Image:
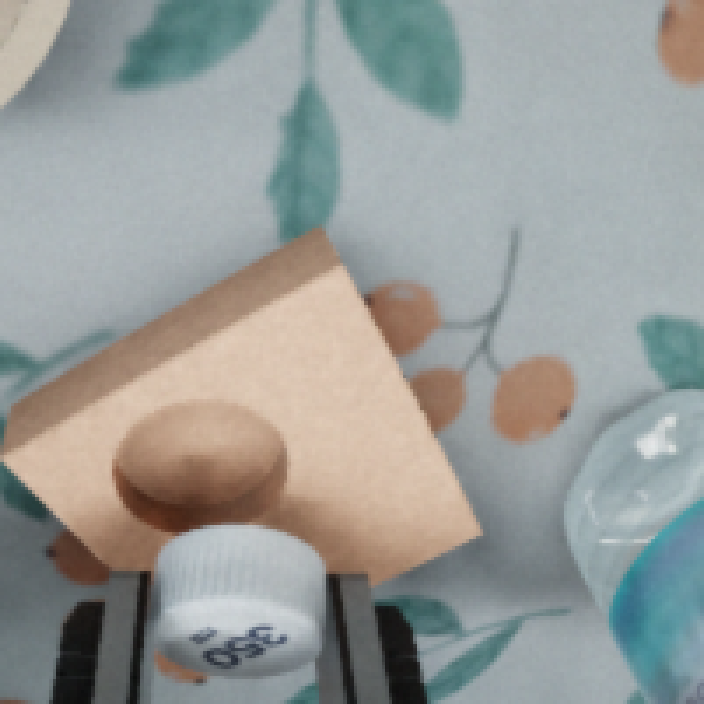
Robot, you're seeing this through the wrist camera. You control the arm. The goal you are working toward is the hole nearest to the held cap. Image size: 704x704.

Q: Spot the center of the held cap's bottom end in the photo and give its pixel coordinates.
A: x=240, y=571
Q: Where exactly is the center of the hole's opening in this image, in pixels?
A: x=201, y=472
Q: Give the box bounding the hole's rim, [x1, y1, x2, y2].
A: [112, 399, 289, 536]
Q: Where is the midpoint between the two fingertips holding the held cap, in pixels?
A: x=237, y=633
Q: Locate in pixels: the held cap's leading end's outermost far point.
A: x=246, y=612
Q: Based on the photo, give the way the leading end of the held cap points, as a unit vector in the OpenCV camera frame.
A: [0.07, -0.75, 0.65]
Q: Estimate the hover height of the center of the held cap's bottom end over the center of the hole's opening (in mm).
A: 15.9 mm
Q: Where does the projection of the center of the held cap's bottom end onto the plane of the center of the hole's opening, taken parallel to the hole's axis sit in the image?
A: x=231, y=510
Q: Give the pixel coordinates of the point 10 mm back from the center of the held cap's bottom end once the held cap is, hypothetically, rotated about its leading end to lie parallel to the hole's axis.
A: x=246, y=615
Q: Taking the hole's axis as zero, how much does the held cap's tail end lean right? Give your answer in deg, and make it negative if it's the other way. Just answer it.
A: -10
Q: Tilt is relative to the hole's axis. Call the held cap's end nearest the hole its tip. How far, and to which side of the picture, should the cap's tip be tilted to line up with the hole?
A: 10° to the left
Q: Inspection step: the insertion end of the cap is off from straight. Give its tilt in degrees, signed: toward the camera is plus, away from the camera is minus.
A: 11°
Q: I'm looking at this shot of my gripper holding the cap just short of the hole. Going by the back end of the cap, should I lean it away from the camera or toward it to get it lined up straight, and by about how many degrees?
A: Toward the camera, 11°
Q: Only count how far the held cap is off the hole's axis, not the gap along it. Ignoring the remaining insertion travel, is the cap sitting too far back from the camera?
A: Yes.
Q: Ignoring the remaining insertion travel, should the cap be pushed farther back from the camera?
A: No.
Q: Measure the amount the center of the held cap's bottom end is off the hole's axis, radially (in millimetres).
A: 11.3 mm
